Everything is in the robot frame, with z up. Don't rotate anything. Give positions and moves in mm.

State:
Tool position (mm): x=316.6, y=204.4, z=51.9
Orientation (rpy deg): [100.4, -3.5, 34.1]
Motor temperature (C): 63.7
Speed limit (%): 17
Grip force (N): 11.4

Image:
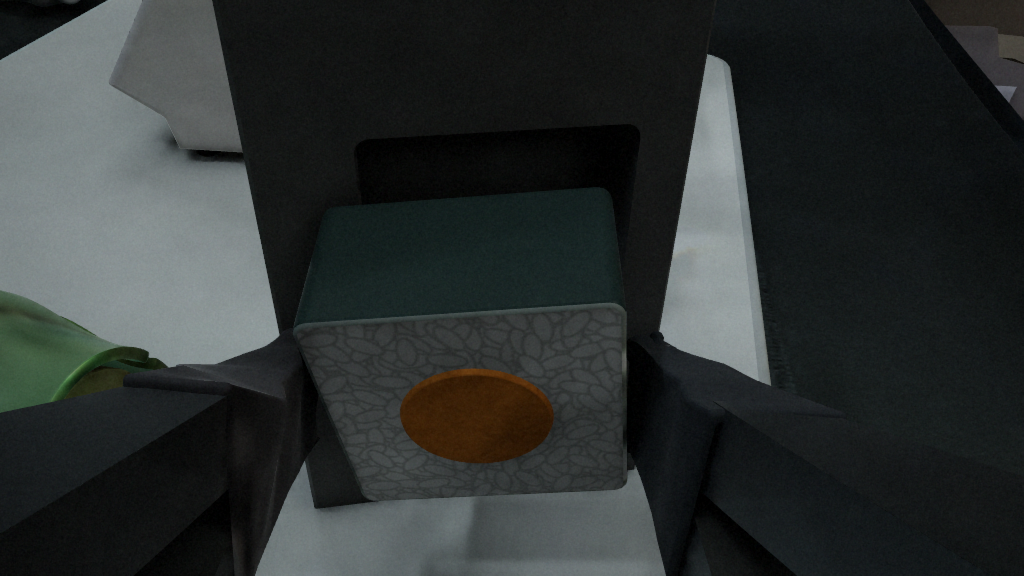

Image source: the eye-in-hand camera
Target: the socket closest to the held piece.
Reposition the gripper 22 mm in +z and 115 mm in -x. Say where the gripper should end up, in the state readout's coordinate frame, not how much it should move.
x=201.6, y=204.4, z=73.9
